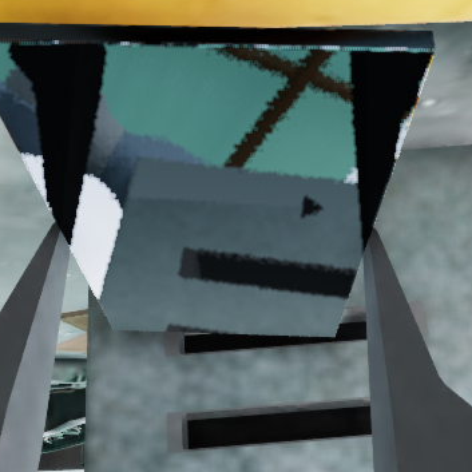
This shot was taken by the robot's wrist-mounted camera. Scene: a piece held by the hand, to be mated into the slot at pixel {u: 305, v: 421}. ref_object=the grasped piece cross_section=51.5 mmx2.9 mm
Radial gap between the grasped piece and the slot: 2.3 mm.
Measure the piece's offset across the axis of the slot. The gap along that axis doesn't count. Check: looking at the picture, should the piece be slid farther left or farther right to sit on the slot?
Farther right
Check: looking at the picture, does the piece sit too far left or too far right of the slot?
Too far left
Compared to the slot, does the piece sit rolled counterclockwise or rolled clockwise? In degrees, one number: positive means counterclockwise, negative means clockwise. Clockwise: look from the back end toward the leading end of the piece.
-6
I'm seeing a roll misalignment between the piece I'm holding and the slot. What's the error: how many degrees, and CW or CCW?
6° CW
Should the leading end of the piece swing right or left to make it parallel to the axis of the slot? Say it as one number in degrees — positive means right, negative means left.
0
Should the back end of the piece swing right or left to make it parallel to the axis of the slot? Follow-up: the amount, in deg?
0 degrees
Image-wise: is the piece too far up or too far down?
Too far up
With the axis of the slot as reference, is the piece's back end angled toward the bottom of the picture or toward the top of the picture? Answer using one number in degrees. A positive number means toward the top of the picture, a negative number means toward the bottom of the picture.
5
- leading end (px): [223, 327]
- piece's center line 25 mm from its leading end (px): [220, 292]
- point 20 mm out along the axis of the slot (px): [311, 412]
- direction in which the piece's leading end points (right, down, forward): [0.01, 0.55, 0.83]
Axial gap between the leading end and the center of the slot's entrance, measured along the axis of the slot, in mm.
Can't tell exactly when looking along the axis: probably 0 to 13 mm. A side view would help.
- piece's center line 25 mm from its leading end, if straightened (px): [219, 302]
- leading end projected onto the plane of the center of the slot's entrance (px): [224, 332]
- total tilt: 5 degrees
